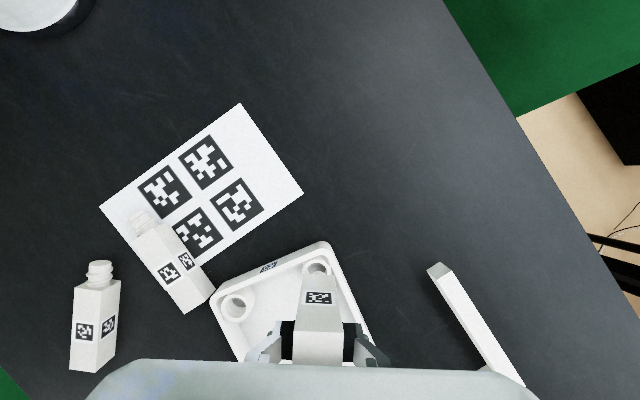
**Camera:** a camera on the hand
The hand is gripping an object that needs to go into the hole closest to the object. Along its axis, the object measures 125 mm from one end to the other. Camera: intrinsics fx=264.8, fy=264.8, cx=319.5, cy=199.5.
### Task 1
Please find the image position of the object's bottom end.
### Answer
(318, 279)

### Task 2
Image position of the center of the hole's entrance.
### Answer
(316, 273)

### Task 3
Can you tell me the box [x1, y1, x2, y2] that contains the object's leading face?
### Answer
[308, 270, 327, 289]

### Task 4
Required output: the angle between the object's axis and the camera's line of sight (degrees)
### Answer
20.3 degrees

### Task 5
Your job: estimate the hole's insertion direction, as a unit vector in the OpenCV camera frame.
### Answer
[0.00, -0.11, 0.99]

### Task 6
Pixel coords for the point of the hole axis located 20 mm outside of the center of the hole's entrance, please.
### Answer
(316, 280)

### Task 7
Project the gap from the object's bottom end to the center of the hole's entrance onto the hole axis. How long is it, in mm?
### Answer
Unclear from this far: about 0 to 20 mm. A closer look would help.

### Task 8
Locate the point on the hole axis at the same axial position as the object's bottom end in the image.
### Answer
(316, 277)

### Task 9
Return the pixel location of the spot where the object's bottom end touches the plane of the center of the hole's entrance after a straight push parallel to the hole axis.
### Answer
(318, 276)

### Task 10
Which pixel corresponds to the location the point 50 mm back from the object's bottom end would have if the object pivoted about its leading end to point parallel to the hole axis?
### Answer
(318, 302)

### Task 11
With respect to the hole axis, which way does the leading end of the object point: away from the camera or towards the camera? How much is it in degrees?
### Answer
away, 2.5 degrees

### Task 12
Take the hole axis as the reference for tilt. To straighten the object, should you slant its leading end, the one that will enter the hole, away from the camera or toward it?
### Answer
toward

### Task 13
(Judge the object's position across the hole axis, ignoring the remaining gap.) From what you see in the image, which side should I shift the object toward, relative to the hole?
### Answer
The left

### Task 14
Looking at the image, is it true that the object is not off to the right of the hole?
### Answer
No

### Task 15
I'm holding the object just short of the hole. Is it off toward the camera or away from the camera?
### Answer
It's off away from the camera.

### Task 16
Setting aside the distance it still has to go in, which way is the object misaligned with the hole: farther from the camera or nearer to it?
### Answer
Farther
